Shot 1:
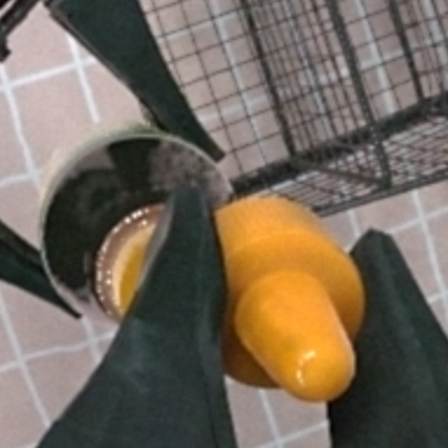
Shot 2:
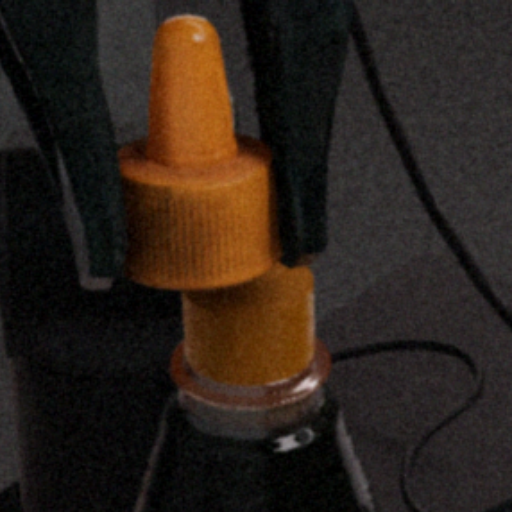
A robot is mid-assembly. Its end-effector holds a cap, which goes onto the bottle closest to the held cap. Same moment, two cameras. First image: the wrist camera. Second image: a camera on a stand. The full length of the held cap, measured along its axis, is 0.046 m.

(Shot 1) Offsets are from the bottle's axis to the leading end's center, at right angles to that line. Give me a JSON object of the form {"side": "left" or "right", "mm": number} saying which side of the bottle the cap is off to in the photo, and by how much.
{"side": "right", "mm": 12.9}
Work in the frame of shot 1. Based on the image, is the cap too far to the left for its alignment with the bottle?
No
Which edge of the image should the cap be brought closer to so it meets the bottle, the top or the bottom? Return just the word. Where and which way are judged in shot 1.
bottom
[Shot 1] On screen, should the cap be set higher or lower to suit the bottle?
lower
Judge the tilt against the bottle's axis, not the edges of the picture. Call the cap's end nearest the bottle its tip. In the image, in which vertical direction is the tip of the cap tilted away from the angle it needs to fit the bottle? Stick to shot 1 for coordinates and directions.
Up
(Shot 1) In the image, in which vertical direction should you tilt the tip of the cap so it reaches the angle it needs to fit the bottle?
Down
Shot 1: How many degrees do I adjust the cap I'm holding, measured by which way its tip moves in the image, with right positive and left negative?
-3°
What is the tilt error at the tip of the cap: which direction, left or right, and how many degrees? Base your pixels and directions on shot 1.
Right, 3°
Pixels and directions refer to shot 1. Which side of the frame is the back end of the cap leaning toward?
Left
